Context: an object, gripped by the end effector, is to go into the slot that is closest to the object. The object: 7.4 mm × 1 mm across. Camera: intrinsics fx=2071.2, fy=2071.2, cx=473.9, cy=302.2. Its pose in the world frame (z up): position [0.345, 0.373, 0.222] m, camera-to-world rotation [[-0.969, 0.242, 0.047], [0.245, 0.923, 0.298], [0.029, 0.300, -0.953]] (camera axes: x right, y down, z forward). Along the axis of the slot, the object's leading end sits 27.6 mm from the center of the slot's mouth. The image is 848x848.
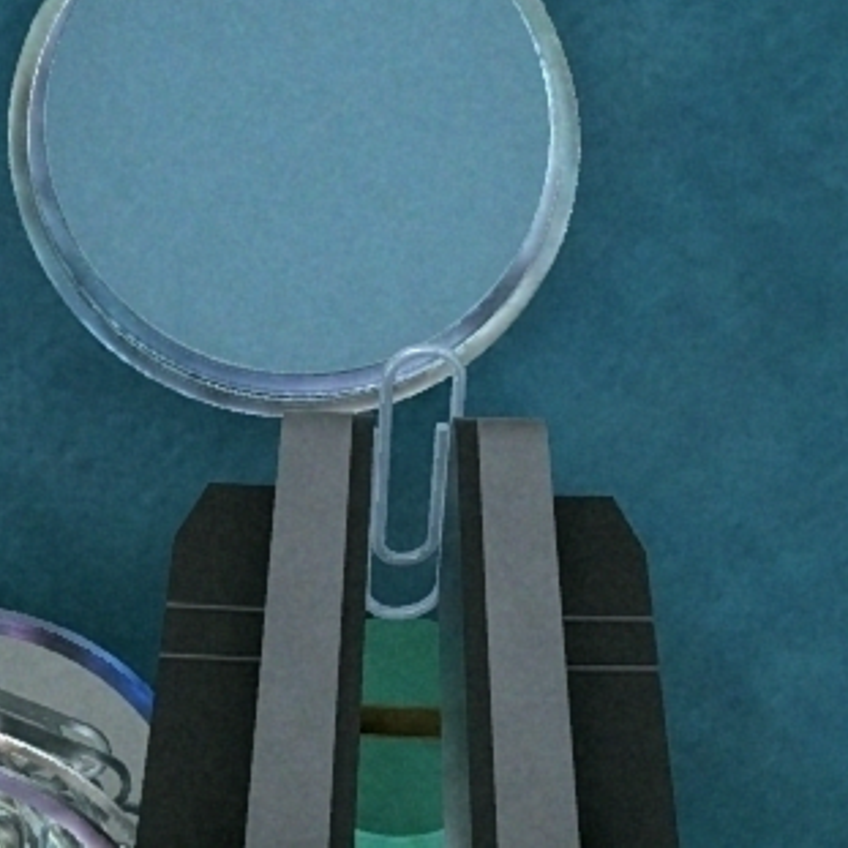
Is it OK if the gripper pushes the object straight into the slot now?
No. Tilt the object's back end 14.1° towards the camera, pivoting on its leading end. Roll it 10.0° clockwise, as seen from its back end. Move the object 1 mm right and 5 mm away from the camera. Then push it straight in.

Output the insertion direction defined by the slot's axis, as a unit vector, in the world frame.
[0.26, 0.79, -0.55]

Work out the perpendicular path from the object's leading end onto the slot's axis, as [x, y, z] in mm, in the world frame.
[-1.7, -2.5, -4.3]

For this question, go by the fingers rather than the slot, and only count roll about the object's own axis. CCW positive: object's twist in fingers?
+8.8°

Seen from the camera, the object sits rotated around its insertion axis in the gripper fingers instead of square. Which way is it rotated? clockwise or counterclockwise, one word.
counterclockwise

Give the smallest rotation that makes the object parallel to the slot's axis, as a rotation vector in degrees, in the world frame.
[-13, 4, 0]
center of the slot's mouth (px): [398, 722]
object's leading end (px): [400, 617]
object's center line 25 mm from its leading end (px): [417, 375]
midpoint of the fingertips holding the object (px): [407, 563]
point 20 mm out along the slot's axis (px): [408, 610]
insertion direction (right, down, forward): [-0.07, 0.63, 0.77]
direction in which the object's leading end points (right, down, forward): [-0.07, 0.80, 0.60]
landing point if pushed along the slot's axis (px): [387, 773]
